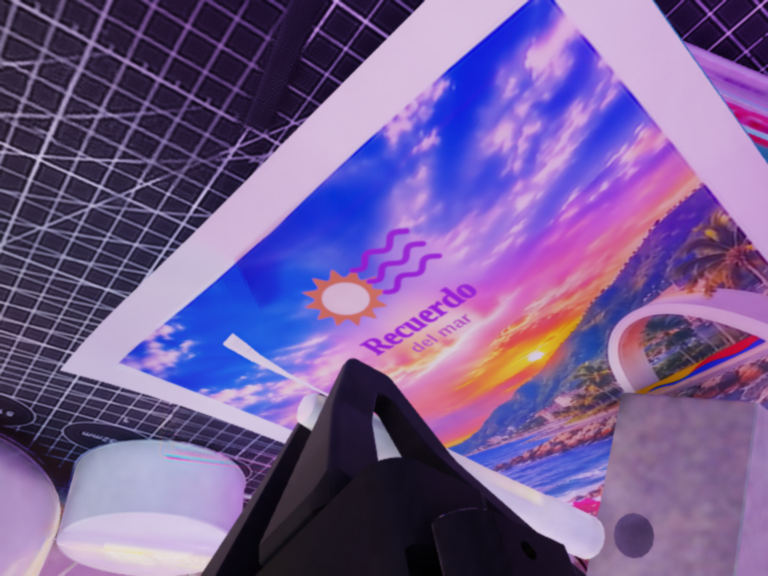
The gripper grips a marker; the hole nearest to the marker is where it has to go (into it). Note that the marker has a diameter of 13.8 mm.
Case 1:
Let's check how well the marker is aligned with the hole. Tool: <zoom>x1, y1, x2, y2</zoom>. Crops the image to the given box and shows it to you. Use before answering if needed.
<zoom>470, 346, 700, 576</zoom>
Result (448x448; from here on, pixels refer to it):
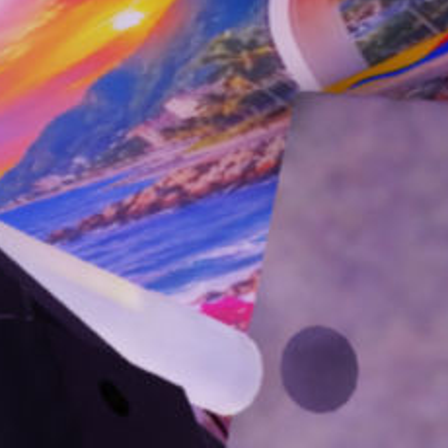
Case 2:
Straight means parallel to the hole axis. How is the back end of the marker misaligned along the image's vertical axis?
Tilted up
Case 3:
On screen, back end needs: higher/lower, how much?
Lower, 2°
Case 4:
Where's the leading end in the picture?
(231, 374)
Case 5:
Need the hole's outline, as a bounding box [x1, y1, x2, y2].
[280, 326, 357, 412]
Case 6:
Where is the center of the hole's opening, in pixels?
(318, 368)
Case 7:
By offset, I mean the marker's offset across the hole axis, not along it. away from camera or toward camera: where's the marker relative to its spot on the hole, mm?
away from camera, 1.6 mm
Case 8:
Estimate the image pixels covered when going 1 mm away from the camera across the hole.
5.5
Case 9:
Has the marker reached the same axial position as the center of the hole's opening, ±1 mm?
No
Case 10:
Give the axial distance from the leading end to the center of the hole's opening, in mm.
22.4 mm
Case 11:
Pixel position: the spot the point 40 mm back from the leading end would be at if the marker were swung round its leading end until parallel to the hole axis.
(88, 318)
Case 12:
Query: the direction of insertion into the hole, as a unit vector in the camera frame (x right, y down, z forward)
[0.72, 0.43, 0.55]
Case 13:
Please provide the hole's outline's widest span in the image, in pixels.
88 px
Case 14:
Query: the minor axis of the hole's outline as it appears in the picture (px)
77 px
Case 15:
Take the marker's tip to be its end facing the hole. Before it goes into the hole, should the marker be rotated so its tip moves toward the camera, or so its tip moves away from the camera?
It should be rotated so its tip moves away from the camera.
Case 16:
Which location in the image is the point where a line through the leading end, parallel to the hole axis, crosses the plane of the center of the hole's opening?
(300, 400)
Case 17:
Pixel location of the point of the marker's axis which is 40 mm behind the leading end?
(67, 300)
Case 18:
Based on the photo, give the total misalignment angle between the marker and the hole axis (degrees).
7°
